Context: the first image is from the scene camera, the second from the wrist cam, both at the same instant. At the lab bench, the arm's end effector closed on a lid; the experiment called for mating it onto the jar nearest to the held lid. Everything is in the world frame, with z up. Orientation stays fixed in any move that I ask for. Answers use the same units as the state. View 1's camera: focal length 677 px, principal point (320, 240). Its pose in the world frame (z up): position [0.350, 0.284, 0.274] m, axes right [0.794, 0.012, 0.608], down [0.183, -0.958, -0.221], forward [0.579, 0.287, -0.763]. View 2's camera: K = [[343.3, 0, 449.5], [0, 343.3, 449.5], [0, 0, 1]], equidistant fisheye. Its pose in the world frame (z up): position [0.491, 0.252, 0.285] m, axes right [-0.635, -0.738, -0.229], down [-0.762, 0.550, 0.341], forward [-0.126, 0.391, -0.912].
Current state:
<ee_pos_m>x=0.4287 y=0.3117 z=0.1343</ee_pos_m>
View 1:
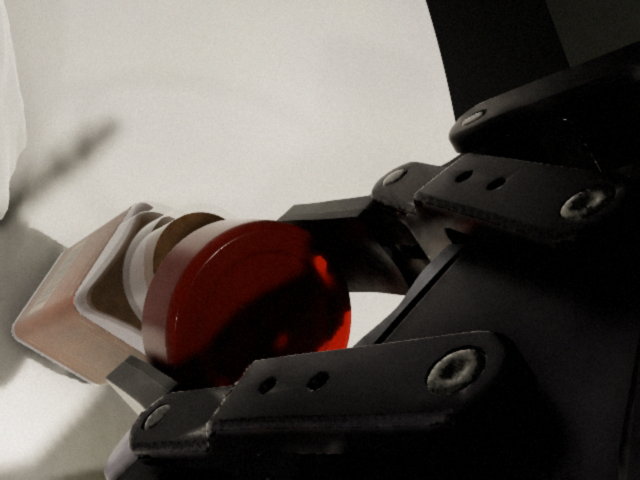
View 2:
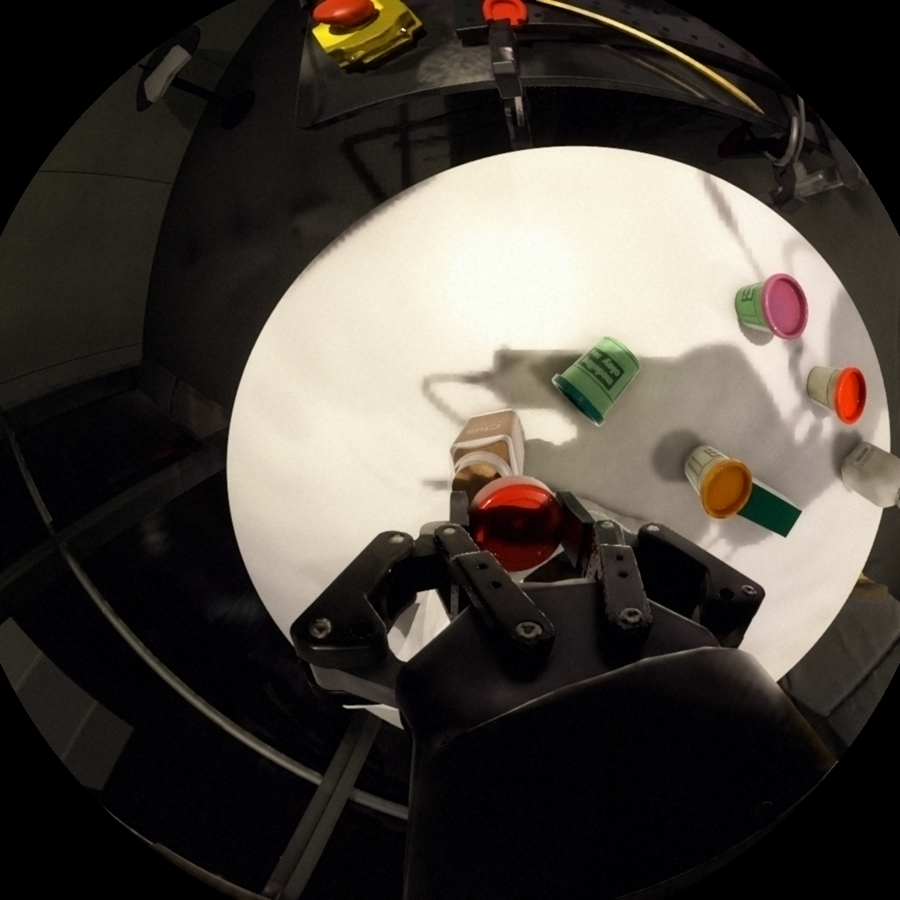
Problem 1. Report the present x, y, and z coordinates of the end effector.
x=0.4287 y=0.3117 z=0.1343
